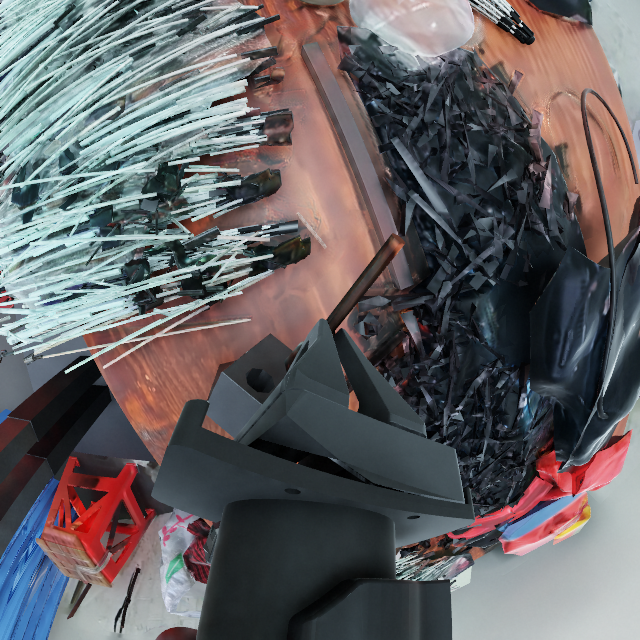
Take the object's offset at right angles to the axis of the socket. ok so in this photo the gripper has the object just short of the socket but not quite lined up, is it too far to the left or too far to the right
too far to the right
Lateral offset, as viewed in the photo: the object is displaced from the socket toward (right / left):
Right
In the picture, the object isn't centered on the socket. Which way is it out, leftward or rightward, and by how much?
Rightward, 14.5 mm
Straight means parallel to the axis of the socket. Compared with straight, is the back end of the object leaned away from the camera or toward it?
Toward the camera
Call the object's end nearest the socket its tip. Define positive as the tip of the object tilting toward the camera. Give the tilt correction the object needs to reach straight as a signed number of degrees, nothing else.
6
